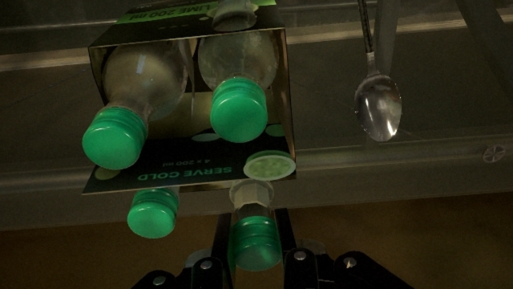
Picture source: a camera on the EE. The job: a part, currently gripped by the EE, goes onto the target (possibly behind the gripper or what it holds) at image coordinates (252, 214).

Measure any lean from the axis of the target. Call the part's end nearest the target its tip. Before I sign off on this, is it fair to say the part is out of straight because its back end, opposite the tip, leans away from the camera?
Yes

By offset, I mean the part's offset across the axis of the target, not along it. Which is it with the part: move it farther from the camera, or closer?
Move it closer to the camera, 3.4 mm.

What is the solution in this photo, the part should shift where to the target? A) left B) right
A
